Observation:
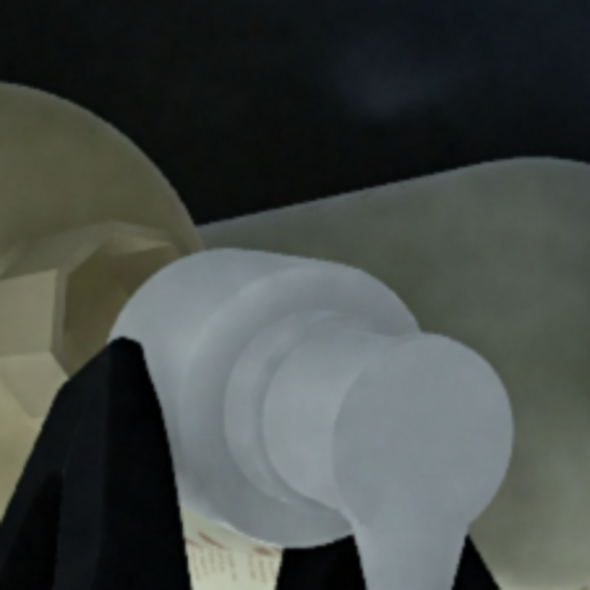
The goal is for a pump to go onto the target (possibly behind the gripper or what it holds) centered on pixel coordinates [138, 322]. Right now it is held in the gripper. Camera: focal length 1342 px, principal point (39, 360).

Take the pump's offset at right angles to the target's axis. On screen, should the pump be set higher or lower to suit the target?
higher

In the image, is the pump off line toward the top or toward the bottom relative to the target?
Toward the bottom

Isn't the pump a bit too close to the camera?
No

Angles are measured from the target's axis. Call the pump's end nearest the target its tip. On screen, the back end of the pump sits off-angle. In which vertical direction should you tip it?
Up

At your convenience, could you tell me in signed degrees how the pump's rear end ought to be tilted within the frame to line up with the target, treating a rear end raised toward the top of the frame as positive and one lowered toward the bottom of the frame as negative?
+8.4°

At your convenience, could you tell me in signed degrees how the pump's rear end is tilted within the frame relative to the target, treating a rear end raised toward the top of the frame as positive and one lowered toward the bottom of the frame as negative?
-8.4°

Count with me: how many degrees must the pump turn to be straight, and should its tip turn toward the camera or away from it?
12.1 degrees, toward the camera.
